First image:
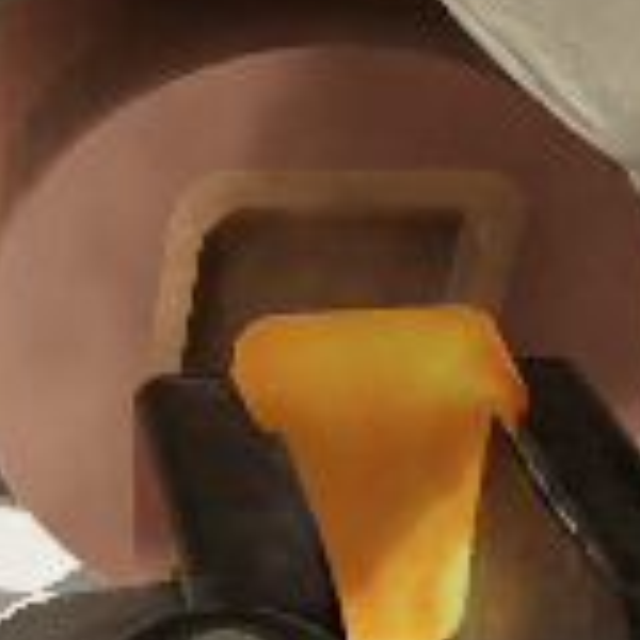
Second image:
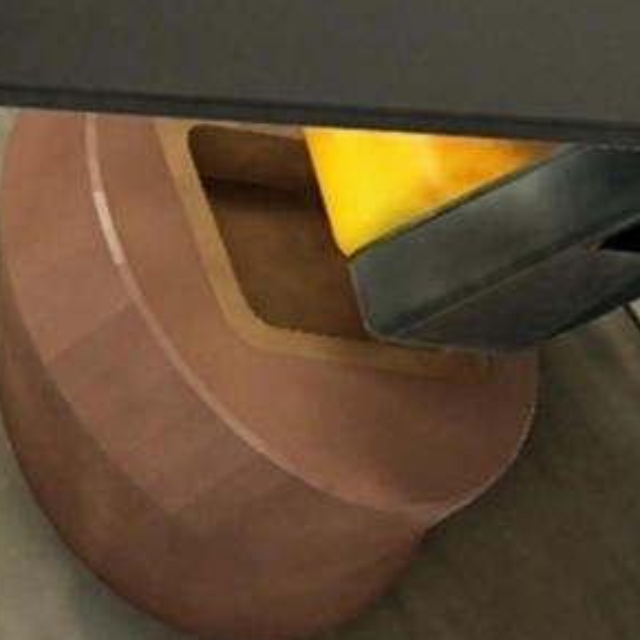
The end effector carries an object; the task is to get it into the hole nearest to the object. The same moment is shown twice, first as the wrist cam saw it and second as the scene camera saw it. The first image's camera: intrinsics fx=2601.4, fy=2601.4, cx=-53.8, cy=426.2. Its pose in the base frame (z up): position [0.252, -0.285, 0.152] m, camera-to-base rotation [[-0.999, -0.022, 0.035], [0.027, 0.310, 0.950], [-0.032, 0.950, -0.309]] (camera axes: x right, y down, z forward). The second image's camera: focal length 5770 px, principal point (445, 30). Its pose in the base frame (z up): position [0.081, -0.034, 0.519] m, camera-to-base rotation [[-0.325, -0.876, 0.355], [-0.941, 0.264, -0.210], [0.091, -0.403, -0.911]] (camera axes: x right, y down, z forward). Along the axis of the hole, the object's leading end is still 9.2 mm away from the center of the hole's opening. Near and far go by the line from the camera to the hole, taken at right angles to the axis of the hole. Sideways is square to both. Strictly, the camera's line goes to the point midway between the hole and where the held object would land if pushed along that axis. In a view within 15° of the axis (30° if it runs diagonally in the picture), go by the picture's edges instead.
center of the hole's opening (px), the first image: (319, 361)
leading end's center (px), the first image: (338, 427)
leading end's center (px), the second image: (405, 192)
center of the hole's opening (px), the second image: (322, 239)
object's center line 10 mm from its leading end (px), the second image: (487, 142)
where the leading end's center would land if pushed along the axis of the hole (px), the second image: (329, 245)
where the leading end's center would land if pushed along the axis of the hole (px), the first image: (327, 354)

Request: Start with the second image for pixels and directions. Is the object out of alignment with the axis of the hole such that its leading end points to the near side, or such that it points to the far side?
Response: far side

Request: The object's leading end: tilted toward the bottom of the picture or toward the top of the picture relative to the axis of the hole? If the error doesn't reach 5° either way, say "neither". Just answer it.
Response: neither

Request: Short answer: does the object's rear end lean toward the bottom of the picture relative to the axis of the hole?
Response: yes

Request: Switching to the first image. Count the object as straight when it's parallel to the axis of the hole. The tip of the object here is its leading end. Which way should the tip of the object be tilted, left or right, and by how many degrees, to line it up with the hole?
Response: Right, 4 degrees

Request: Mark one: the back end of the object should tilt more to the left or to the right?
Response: left

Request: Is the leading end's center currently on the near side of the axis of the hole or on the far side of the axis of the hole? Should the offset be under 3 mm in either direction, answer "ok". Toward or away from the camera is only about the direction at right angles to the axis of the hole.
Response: ok

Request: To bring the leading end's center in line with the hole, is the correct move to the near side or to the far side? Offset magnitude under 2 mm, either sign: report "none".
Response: none
